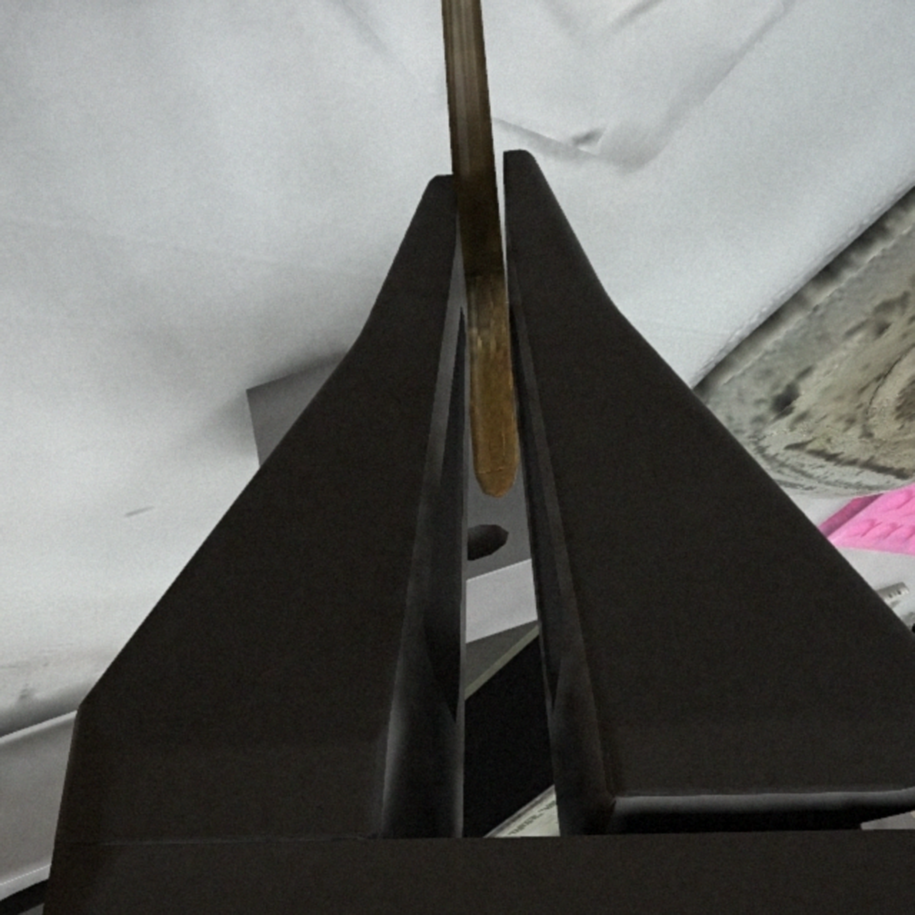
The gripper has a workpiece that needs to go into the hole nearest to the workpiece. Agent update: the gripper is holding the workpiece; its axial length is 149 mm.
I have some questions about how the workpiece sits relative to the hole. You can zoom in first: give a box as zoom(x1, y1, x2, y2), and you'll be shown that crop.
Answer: zoom(350, 350, 600, 600)
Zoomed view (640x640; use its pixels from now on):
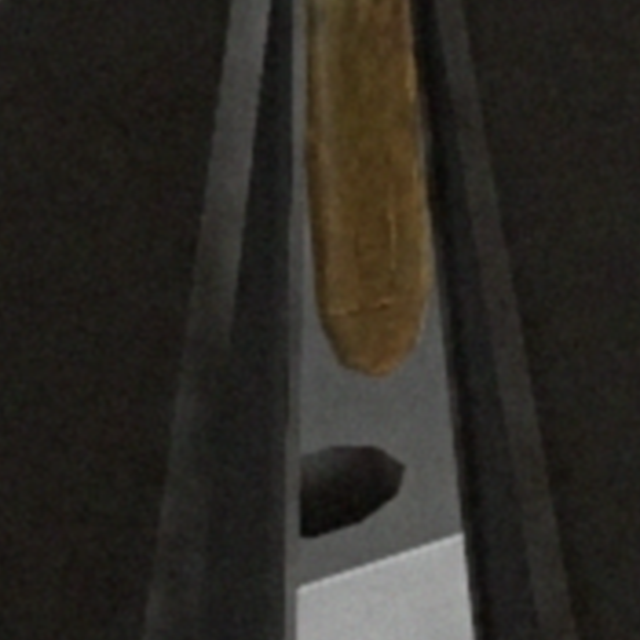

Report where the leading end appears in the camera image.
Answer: (379, 366)

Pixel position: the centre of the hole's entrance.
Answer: (324, 491)

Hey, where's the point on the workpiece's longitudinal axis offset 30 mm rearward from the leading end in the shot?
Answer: (360, 115)

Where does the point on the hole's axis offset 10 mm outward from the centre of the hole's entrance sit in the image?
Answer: (304, 433)

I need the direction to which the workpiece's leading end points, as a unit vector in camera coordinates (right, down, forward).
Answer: [0.08, 0.53, 0.84]

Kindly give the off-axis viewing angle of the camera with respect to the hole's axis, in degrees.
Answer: 27.3 degrees

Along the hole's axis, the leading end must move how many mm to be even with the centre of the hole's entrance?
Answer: 22.2 mm

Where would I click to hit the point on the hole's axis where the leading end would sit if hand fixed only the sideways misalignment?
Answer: (277, 355)

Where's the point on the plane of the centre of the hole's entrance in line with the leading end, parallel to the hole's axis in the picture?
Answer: (416, 502)

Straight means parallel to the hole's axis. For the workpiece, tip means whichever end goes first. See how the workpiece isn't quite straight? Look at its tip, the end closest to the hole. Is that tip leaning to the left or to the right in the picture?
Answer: Left

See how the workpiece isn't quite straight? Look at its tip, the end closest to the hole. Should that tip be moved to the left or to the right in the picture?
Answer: Right

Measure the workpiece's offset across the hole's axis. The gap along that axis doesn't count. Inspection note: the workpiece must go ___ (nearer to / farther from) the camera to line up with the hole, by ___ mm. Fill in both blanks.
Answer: Farther from, 3.4 mm

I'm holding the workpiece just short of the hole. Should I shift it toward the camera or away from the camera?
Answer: I should shift it away from the camera.
